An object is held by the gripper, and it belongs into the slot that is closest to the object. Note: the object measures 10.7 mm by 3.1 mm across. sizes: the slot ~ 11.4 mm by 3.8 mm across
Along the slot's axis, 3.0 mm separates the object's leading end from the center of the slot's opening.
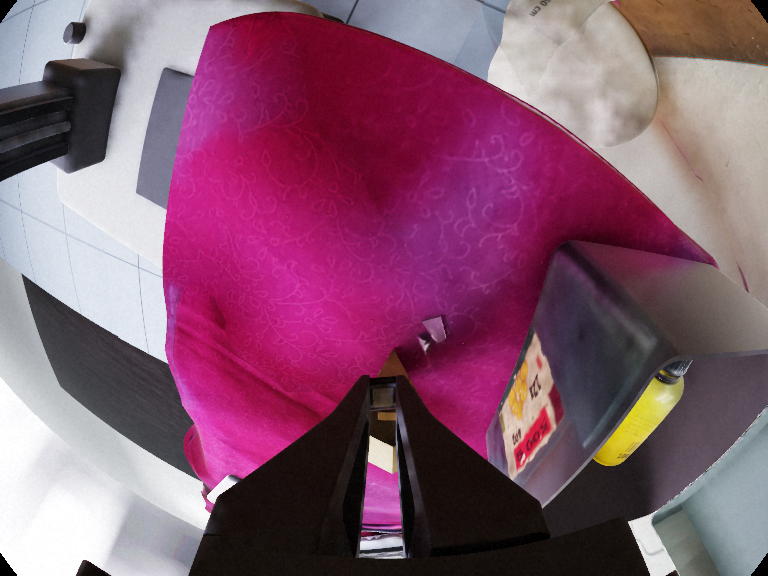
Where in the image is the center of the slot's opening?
[392, 416]

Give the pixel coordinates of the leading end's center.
[382, 407]

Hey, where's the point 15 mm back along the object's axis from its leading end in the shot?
[382, 381]

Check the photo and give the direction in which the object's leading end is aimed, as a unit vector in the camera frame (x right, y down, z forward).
[0.01, 0.86, 0.50]

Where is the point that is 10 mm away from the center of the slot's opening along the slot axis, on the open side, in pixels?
[393, 400]

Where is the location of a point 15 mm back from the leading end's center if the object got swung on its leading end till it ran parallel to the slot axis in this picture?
[382, 381]

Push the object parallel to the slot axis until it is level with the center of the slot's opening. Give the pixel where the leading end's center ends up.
[382, 412]

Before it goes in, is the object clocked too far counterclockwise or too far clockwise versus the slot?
counterclockwise

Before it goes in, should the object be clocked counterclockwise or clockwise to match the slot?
clockwise

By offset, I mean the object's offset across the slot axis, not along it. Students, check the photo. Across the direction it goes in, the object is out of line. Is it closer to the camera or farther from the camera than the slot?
Farther

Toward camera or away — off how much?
2 mm away from the camera.

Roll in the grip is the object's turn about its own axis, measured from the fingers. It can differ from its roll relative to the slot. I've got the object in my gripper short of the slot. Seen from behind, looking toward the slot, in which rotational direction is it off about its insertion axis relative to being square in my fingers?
Counter-clockwise

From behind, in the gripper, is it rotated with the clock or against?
against

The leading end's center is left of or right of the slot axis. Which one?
left

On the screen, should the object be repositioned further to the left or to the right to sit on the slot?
It should be repositioned further to the right.

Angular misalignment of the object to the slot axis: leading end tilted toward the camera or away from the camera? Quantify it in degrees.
toward, 1 degree

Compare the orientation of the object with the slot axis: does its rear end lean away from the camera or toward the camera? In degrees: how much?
away, 1 degree
